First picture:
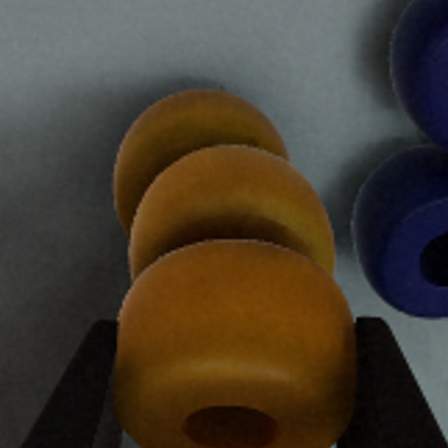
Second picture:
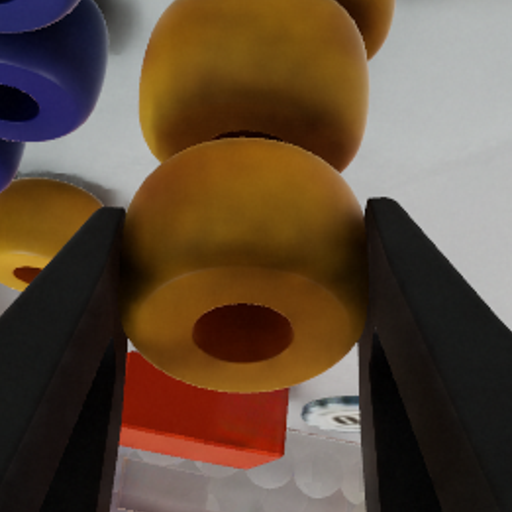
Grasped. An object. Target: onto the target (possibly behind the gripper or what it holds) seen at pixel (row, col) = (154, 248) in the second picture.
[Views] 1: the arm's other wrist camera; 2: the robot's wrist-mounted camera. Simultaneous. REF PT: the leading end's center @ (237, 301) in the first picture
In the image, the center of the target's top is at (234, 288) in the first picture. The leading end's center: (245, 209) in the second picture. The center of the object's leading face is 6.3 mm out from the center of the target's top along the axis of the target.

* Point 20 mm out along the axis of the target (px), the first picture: (242, 387)
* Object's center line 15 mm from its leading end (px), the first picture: (232, 404)
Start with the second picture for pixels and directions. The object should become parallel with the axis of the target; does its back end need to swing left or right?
Left
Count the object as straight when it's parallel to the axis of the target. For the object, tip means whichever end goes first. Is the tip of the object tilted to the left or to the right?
The tip is tilted to the left.
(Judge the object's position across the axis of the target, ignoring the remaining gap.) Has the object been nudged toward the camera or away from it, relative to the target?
Away from it
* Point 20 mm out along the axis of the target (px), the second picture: (234, 310)
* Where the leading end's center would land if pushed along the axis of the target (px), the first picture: (235, 274)
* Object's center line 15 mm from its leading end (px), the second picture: (243, 309)
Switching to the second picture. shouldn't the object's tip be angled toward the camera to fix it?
yes
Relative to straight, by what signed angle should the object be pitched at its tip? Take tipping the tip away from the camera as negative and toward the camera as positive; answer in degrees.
+17°
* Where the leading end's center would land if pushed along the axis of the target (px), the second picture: (249, 163)
